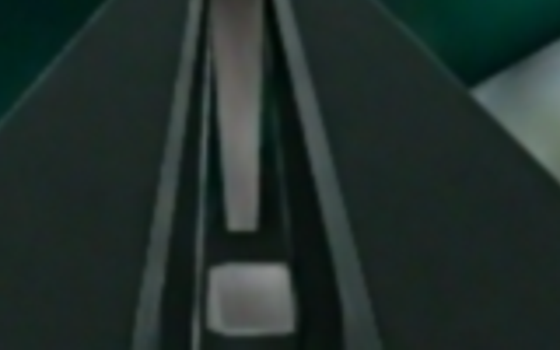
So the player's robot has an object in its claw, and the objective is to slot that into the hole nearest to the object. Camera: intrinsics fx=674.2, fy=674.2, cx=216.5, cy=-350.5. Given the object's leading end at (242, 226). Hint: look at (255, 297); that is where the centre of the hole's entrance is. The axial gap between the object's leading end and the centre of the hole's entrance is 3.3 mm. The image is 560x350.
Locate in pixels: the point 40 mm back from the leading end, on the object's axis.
(237, 26)
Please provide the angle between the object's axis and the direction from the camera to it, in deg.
39 deg
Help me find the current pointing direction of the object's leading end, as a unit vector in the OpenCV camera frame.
[0.03, 0.98, 0.18]
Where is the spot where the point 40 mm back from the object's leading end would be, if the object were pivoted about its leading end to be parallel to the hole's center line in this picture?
(222, 43)
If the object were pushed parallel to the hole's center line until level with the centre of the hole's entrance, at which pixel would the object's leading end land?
(243, 240)
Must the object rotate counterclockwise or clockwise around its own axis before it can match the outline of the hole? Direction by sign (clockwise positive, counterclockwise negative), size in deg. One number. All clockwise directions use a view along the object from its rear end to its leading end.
2
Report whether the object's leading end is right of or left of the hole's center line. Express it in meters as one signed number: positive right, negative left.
-0.0009
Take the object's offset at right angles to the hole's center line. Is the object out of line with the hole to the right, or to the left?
left
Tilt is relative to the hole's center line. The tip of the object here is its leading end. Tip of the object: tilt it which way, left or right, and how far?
4° to the right
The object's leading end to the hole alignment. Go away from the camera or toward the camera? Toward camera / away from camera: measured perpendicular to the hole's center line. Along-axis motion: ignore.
Toward
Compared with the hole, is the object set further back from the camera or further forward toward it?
Further back
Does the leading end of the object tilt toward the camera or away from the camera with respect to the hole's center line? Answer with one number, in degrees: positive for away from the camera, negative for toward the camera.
-5
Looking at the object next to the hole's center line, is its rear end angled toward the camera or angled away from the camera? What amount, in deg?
Away, 5 deg
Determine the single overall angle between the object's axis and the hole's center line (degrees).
6 deg
